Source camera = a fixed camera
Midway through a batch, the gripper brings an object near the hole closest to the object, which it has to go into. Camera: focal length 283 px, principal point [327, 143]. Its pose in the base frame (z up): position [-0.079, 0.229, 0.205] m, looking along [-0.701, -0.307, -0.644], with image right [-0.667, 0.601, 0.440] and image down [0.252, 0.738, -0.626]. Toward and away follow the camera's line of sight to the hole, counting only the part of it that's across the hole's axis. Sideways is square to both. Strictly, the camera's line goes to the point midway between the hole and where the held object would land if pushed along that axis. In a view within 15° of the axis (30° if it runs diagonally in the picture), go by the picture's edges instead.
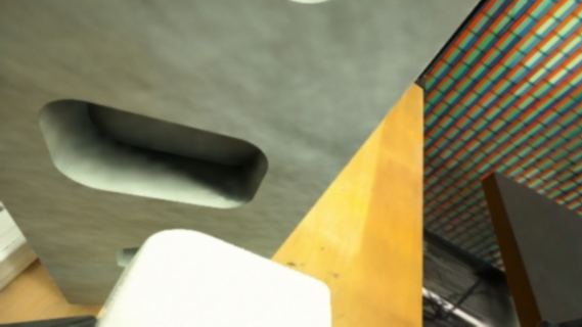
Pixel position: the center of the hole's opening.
[165, 166]
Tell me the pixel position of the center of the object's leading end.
[233, 286]
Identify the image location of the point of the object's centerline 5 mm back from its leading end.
[228, 310]
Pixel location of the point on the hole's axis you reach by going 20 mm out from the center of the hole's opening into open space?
[133, 246]
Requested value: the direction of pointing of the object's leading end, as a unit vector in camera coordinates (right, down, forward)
[-0.03, -0.59, 0.81]
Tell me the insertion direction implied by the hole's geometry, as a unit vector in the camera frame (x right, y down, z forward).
[-0.06, -0.74, 0.67]
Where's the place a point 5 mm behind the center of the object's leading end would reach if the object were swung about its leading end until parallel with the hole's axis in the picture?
[230, 311]
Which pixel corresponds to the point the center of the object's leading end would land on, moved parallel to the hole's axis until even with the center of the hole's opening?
[247, 190]
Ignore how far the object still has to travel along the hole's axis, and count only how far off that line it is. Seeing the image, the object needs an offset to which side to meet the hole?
The left
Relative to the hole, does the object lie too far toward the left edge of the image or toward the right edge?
It lies too far toward the right edge.
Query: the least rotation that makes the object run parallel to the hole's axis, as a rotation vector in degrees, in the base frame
[-8, 6, 7]
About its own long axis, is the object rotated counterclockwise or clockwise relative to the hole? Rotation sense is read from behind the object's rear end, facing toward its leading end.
Clockwise
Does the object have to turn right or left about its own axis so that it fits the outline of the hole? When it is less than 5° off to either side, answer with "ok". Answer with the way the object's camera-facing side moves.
Left
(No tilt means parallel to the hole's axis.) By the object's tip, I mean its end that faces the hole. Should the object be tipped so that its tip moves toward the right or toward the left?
Its tip should move toward the left.
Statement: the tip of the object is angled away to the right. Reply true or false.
true
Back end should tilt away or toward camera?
away
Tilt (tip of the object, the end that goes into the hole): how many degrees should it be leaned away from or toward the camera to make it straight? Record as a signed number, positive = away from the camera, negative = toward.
-10°
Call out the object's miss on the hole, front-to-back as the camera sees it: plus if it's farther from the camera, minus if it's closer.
+4.0 mm
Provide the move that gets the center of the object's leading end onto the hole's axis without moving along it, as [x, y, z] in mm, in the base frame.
[16.6, -13.0, 3.4]
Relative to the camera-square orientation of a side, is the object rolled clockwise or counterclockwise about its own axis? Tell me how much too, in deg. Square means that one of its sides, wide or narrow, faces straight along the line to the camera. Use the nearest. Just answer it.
Clockwise, 23°
